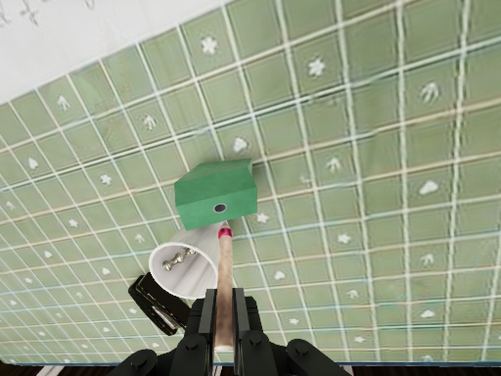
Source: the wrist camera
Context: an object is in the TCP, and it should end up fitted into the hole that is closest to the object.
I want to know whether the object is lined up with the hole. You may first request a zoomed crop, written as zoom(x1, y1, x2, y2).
zoom(160, 190, 260, 290)
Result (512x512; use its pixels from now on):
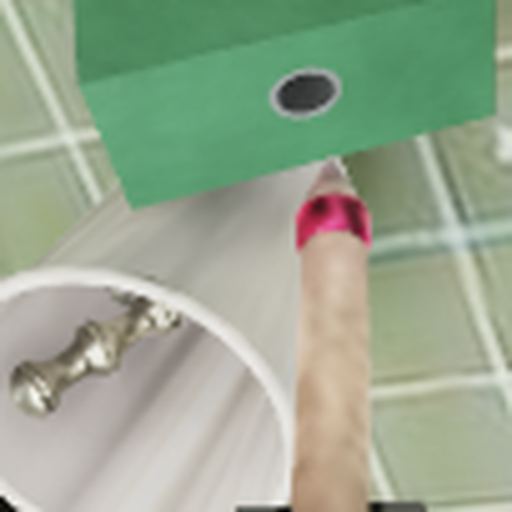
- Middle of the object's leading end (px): (329, 158)
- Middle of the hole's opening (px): (306, 93)
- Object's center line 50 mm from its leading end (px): (329, 440)
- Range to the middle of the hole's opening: 19.1 cm
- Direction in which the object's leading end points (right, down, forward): [-0.09, -0.66, 0.74]
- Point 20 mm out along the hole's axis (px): (329, 182)
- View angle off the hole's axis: 49.1°
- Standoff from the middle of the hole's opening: 11.4 mm
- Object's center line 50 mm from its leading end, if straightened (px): (404, 431)
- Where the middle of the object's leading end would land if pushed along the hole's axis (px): (316, 109)
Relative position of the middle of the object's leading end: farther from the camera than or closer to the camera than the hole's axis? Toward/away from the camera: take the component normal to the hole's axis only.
Farther
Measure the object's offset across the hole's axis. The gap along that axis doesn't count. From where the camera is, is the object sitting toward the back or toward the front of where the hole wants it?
back
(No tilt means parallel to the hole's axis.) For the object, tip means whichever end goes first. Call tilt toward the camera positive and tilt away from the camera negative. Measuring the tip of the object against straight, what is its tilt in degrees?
-3.2°
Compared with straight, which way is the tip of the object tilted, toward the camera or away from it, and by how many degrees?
Away from the camera, 3.2°
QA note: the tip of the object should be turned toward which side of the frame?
Left
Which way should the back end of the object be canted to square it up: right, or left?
It should be canted right.
